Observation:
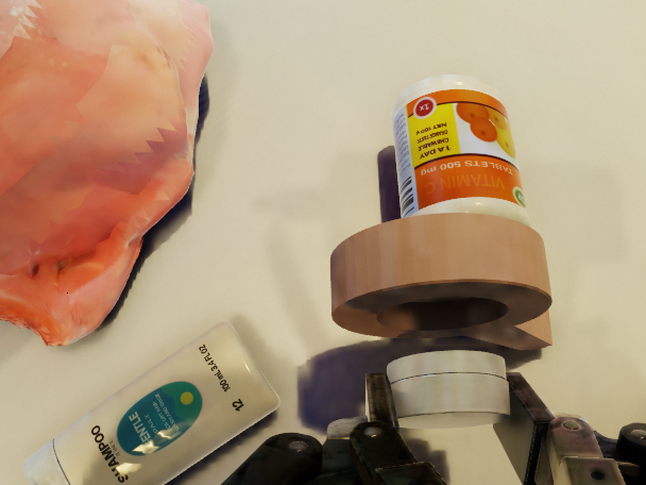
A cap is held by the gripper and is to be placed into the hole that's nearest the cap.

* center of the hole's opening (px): (442, 315)
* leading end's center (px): (445, 365)
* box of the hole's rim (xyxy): [376, 296, 508, 330]
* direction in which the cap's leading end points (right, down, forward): [-0.01, -0.97, 0.24]
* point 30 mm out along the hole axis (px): (448, 408)
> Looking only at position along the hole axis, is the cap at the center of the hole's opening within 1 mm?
no
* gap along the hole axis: 16 mm
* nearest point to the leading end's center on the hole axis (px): (446, 365)
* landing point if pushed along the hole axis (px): (442, 315)
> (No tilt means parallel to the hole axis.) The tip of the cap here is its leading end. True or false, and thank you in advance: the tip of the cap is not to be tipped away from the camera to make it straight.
True
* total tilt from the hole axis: 5 degrees
